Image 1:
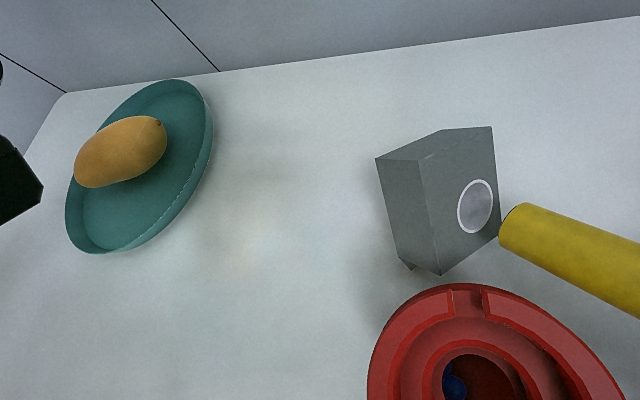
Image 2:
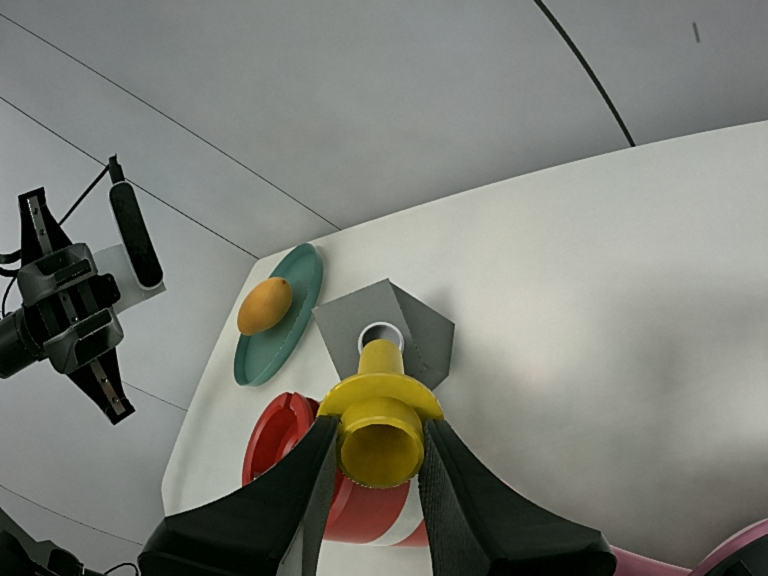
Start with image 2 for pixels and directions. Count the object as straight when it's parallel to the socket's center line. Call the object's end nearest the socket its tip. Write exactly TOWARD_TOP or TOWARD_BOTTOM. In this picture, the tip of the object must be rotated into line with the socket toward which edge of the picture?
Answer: TOWARD_BOTTOM
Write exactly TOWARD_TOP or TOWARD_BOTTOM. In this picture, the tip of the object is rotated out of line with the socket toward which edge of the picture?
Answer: TOWARD_TOP
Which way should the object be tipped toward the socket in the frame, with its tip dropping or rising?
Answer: dropping
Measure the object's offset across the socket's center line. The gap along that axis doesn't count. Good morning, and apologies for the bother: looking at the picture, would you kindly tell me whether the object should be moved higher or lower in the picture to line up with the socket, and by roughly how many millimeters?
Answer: Higher, by 4.4 mm
